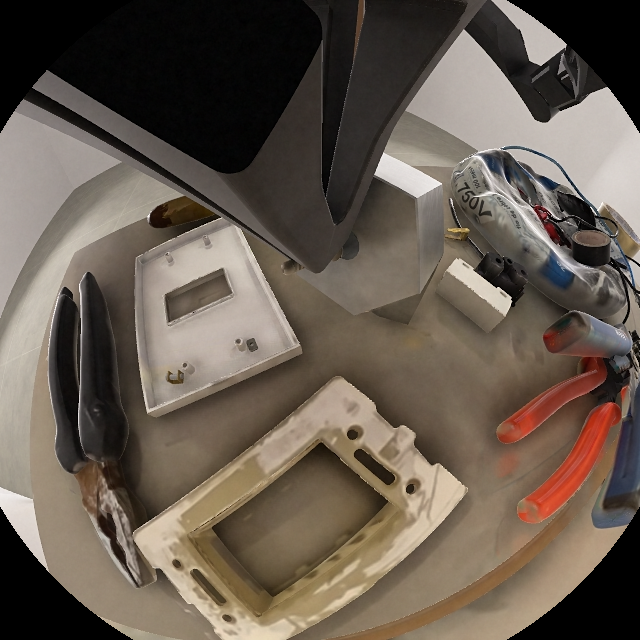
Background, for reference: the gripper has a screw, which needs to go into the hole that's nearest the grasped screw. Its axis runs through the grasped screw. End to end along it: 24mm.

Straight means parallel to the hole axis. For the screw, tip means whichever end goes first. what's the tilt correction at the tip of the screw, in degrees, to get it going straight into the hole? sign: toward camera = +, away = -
+12°
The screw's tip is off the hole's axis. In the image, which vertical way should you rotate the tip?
Up
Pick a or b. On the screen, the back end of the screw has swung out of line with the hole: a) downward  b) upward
b
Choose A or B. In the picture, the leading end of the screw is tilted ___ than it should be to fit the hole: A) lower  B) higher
A
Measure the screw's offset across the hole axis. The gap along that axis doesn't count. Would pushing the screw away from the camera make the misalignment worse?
Yes
